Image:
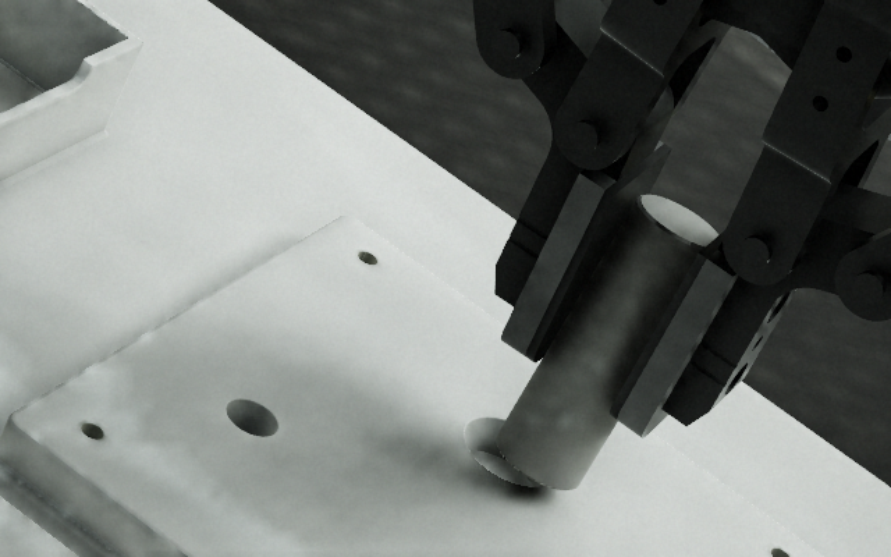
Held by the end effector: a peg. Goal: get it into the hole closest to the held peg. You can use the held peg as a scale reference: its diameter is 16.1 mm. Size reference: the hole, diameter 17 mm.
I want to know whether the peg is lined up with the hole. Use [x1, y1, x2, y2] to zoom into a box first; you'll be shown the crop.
[310, 30, 810, 530]
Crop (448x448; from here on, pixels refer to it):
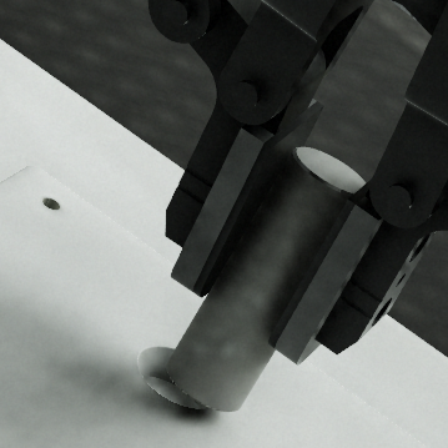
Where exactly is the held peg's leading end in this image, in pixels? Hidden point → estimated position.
(202, 387)
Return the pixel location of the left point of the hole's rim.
(139, 353)
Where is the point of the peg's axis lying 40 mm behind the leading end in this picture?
(308, 212)
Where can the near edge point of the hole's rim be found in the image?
(167, 398)
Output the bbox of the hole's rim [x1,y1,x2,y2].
[138, 346, 221, 407]
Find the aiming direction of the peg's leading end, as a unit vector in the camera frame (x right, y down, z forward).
[-0.47, 0.81, 0.34]
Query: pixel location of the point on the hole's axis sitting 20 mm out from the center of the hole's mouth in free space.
(224, 297)
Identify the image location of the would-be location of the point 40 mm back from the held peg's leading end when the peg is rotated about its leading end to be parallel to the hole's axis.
(296, 223)
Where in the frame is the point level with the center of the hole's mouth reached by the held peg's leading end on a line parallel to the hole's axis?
(193, 402)
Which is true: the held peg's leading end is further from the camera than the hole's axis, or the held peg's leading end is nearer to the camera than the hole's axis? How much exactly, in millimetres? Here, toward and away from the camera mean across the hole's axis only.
Nearer, 5 mm
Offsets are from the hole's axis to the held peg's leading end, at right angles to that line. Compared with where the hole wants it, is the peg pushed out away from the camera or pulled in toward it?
Pulled in
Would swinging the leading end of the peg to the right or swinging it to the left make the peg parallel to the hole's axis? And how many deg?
Right, 1°
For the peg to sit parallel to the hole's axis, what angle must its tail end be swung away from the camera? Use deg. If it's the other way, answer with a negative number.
-10
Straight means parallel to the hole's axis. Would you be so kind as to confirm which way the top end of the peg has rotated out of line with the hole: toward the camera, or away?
Away
